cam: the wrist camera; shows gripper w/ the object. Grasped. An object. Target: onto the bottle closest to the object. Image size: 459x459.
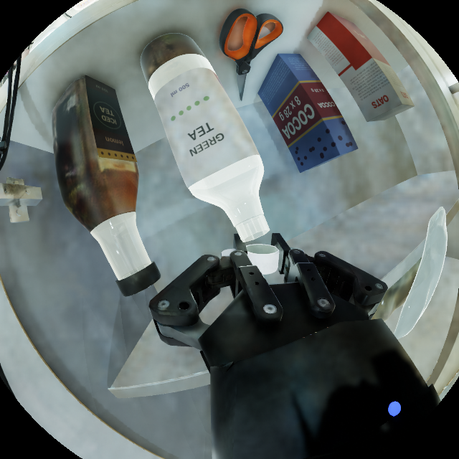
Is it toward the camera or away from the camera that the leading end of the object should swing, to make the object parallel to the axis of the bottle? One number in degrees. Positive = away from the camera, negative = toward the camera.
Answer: +3
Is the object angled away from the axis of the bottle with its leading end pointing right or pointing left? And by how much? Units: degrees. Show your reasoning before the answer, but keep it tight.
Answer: Leading end at (261, 248)
10 mm back along its center line: (260, 260)
If it were straight, that would be at (265, 259)
The difference has a component of 4.8 px left
At about 1.2 px/mm, that's 4.8 / 1.2 = 4.0 mm
Its rear end leans asin(4.0 / 10) = 24° that way, so its leading end points right
Answer: right, 24°
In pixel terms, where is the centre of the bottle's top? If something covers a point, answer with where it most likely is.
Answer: (255, 235)
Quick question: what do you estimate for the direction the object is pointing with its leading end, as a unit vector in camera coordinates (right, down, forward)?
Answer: [0.00, -0.98, -0.19]
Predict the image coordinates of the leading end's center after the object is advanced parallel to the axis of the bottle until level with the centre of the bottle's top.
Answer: (255, 235)
